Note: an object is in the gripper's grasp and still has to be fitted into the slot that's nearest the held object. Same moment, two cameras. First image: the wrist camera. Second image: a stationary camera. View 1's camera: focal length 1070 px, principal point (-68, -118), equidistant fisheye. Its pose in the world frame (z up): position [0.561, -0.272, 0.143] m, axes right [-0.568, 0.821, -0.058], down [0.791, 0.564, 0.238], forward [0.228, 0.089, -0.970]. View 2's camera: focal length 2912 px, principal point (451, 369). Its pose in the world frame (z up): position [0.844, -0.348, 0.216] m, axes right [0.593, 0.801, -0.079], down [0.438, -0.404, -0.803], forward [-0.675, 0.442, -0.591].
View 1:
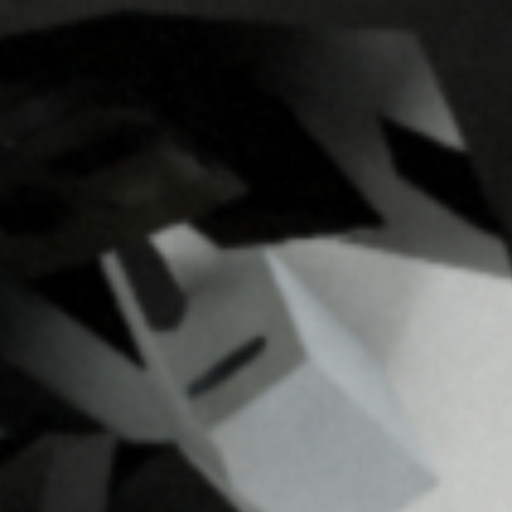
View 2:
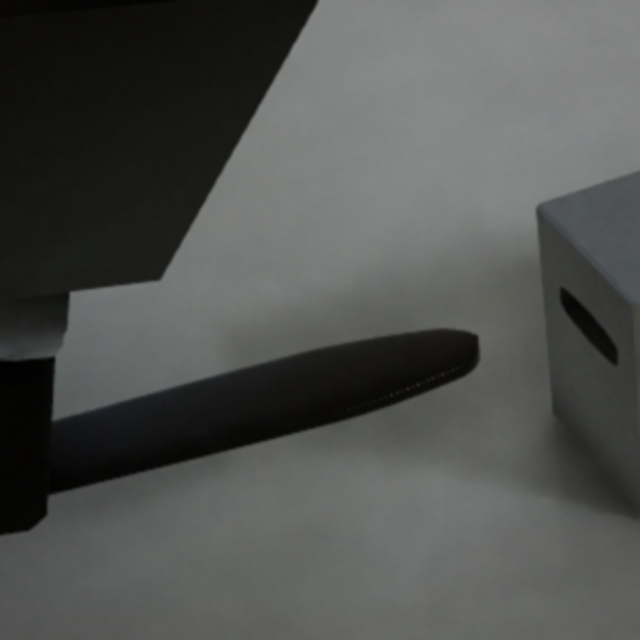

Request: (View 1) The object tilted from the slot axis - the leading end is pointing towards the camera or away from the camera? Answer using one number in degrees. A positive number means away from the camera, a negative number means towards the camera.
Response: 4
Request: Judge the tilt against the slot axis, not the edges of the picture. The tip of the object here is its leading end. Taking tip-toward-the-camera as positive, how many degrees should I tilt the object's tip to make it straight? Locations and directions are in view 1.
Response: 4 degrees
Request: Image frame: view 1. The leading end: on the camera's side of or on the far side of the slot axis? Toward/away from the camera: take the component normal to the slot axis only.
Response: camera's side
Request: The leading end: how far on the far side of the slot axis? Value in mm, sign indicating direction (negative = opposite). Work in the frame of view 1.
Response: -2
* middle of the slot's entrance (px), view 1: (225, 368)
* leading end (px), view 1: (175, 323)
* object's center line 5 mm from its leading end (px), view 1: (154, 303)
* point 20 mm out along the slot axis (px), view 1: (141, 291)
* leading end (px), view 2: (478, 344)
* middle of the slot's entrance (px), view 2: (588, 326)
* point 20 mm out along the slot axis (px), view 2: (431, 380)
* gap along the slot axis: 14 mm
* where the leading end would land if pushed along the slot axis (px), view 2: (585, 308)
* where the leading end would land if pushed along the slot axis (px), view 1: (232, 374)
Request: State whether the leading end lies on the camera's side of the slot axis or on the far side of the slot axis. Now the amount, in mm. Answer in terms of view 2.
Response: 1 mm to the camera's side
